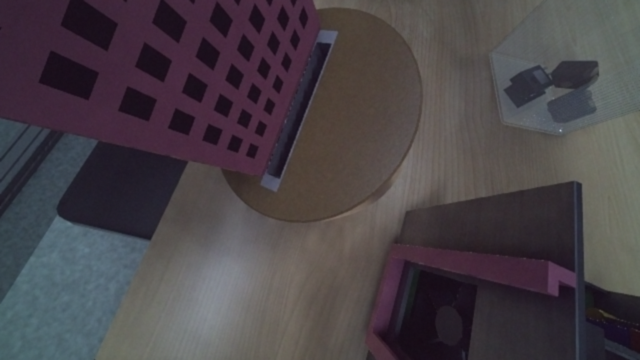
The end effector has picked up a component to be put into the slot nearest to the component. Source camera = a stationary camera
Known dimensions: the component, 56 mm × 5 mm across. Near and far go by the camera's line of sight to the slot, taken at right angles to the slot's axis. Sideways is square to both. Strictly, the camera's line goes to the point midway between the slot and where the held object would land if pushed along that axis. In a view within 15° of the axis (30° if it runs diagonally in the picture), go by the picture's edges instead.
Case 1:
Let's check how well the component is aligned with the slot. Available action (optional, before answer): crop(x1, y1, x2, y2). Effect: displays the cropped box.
crop(150, 0, 420, 270)
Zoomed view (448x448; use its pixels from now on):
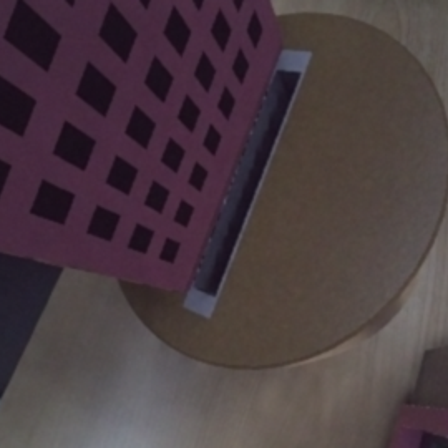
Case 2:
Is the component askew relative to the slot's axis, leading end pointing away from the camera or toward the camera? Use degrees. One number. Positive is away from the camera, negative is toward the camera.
1
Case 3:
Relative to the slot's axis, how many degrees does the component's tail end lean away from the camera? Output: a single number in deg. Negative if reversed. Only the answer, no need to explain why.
-1
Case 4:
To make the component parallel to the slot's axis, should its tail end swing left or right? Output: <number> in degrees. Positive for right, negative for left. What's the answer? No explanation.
0
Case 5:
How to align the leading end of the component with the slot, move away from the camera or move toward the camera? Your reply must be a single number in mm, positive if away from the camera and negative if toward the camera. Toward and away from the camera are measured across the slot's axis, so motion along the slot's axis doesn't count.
3
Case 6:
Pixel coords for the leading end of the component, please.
[229, 168]
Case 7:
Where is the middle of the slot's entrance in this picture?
[246, 181]
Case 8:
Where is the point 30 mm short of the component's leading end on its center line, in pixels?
[117, 47]
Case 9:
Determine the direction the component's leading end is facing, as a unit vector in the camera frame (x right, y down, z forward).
[0.31, 0.12, 0.94]
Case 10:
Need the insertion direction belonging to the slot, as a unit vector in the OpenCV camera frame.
[0.33, 0.13, 0.93]
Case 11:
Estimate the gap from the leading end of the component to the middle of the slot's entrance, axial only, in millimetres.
10 mm
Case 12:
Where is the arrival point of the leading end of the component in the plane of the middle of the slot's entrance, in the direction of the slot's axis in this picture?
[250, 190]
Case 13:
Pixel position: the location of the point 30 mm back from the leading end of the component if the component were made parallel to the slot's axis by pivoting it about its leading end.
[113, 46]
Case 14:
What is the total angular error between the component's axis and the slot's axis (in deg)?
1°
